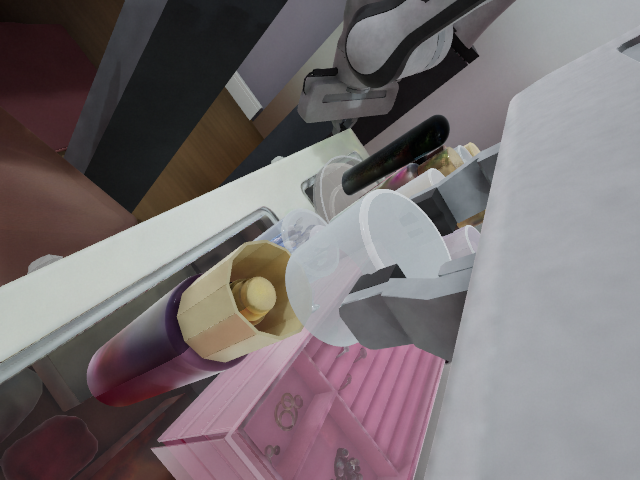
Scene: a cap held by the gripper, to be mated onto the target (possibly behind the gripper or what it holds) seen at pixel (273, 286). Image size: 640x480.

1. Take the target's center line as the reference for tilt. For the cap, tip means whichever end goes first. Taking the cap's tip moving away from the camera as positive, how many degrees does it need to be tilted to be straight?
-4°

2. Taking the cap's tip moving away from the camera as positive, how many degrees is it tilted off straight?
4°

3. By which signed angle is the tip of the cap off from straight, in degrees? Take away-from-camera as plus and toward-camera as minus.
+4°

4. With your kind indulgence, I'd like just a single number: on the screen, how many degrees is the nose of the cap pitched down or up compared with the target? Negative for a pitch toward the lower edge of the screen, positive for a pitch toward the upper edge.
-3°

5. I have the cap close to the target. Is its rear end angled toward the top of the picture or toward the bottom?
Top

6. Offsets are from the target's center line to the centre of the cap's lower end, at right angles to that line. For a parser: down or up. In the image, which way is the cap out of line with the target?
down

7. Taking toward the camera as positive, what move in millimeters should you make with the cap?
22.5 mm

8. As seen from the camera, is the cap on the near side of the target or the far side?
far
